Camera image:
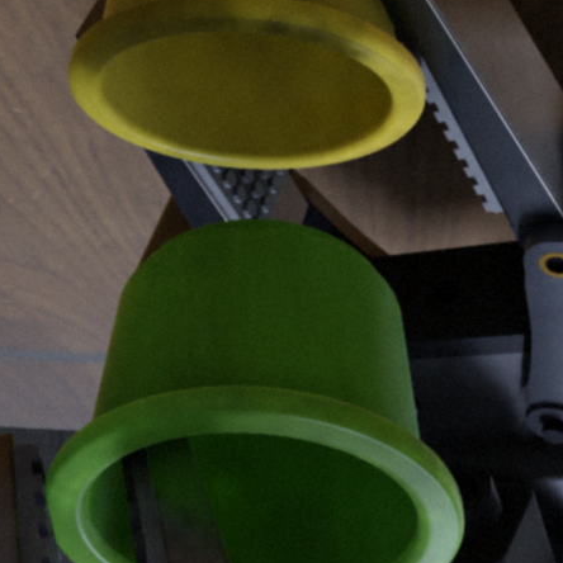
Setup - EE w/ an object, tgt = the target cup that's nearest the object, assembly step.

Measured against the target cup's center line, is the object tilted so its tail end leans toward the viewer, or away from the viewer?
toward
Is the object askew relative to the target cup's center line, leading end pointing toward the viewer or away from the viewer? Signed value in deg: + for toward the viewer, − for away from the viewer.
-24
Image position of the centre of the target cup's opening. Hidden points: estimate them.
[243, 103]
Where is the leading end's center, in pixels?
[259, 304]
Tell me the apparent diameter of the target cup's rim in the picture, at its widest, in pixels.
292
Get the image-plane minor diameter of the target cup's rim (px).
124
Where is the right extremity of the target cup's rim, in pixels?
[391, 110]
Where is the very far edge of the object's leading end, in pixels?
[254, 380]
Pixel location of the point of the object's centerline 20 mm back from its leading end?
[254, 427]
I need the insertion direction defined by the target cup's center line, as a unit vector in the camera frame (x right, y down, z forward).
[0.07, -0.90, 0.43]
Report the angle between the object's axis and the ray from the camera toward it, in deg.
51
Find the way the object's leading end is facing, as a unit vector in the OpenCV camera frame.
[0.07, -0.65, 0.75]
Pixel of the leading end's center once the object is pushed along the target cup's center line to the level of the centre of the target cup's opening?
[268, 104]
